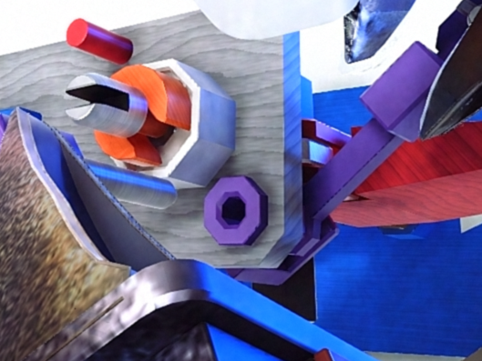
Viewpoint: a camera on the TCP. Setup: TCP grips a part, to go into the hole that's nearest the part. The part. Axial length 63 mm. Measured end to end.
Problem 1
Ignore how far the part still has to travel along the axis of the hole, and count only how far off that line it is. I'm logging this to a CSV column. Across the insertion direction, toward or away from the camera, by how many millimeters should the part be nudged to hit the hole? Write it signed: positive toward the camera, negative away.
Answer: -2.3
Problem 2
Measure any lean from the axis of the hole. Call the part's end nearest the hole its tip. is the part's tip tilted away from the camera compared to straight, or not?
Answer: yes
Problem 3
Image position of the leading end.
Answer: (170, 196)
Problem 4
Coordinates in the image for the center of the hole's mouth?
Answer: (231, 210)
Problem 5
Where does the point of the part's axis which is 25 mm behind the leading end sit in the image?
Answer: (106, 180)
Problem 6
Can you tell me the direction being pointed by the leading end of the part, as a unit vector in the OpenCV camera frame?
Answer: [0.56, 0.29, 0.78]
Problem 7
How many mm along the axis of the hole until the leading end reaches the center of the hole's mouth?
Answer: 29.8 mm
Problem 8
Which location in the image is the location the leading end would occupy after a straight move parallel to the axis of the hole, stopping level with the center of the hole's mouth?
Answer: (238, 211)
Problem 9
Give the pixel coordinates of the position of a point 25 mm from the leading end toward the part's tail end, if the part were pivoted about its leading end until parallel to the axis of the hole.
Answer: (101, 179)
